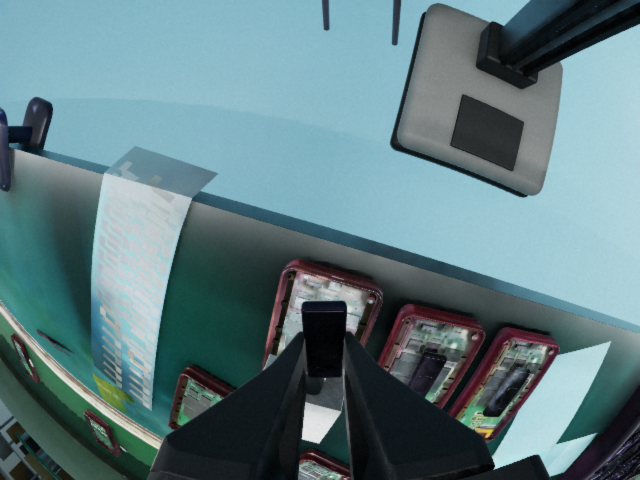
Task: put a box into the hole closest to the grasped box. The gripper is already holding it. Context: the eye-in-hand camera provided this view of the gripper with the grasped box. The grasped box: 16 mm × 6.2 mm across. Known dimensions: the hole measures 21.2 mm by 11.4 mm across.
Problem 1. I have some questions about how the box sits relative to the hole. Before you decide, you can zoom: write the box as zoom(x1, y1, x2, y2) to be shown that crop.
zoom(240, 240, 420, 420)
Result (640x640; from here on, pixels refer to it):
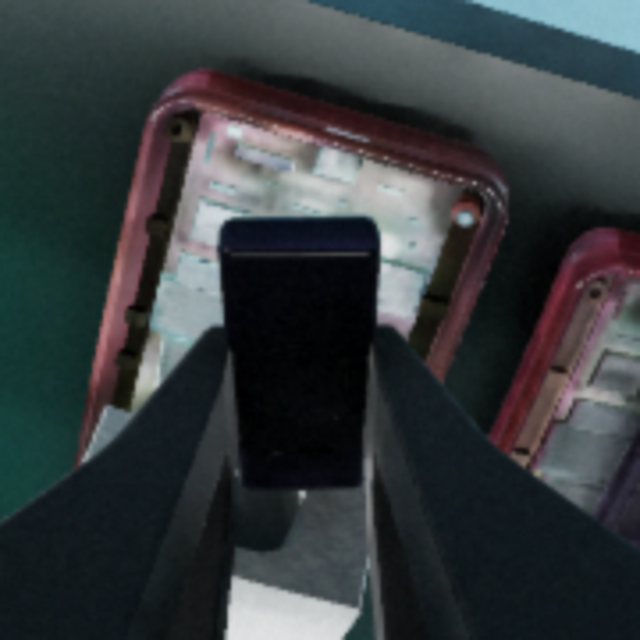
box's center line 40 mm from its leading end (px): (299, 270)

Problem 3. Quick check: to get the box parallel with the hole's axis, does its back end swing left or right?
right

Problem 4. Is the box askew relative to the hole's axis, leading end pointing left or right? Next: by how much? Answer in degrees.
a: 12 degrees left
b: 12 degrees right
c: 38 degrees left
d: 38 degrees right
b
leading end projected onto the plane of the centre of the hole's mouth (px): (298, 484)

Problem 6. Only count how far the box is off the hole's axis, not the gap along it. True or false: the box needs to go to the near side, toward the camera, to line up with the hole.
True

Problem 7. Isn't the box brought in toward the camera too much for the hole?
No
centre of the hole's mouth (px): (223, 502)
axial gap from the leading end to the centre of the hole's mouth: 2 mm
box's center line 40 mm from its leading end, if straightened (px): (384, 276)
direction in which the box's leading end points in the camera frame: [0.02, 0.85, 0.52]

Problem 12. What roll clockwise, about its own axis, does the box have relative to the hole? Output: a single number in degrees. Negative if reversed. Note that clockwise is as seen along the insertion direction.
-12
